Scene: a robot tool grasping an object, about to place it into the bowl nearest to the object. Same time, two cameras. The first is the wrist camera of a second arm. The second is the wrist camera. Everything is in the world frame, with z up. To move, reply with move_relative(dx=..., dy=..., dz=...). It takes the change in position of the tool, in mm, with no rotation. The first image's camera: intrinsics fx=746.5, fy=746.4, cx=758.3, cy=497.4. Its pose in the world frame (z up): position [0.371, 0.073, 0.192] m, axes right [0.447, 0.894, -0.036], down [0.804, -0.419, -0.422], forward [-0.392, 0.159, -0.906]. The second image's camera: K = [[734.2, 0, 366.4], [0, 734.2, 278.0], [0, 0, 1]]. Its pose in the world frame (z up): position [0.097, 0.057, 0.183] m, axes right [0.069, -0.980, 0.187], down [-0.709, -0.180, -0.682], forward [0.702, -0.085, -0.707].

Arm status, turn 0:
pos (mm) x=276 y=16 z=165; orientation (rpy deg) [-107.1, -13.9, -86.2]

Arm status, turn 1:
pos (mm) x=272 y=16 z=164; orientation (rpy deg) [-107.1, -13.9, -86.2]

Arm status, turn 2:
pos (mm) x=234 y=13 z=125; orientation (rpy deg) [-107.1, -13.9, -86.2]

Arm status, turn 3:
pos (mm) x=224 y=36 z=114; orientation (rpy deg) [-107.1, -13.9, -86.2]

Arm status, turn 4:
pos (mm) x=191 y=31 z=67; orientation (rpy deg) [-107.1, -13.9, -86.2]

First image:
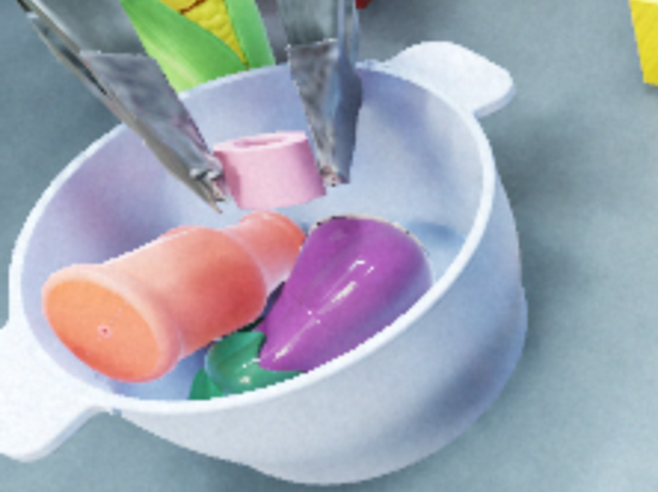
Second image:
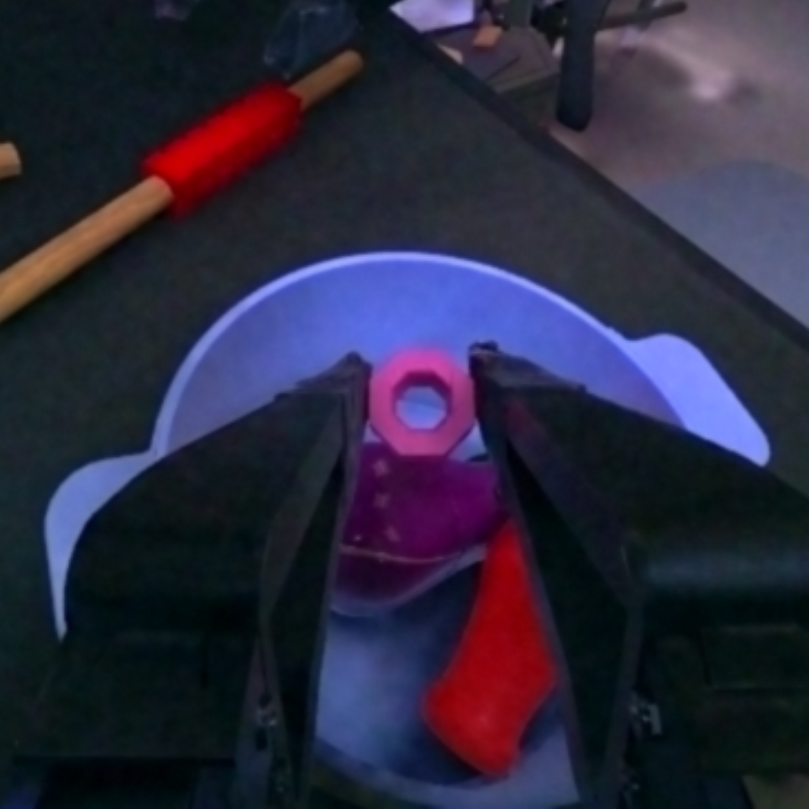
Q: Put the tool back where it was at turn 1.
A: move_relative(dx=81, dy=-15, dz=97)
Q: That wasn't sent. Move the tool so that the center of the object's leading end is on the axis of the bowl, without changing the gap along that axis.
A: move_relative(dx=-5, dy=-8, dz=0)
